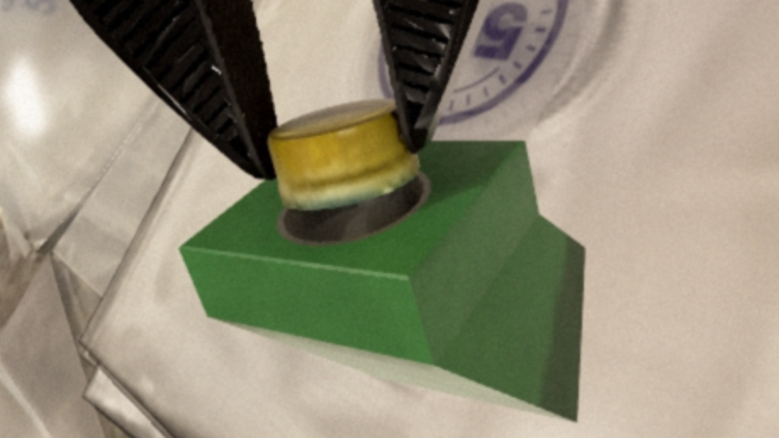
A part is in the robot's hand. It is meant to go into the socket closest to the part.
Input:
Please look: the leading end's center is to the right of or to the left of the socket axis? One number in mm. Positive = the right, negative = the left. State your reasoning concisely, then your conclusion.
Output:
Leading end at [350, 183], socket at [352, 202]
Gap along the axis ≈ 3.4 mm
Pushed straight in, it lands at [354, 197]
Its miss has a component of 3.3 px to the right
Scale that way ≈ 4.99 px/mm
Offset = 3.3 / 4.99 = 0.7 mm
=> 0.7
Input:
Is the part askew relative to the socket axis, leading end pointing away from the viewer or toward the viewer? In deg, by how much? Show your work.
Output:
If it were straight, the part would be seen about 66° from end-on
It's seen about 74° from end-on
Its rear end leans 74 - 66 = 8° away from the viewer, so its leading end points toward the viewer
=> Toward, 8 degrees
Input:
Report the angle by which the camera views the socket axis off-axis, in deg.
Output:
64 degrees
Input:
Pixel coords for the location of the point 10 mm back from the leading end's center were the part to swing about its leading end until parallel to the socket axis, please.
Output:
[336, 138]
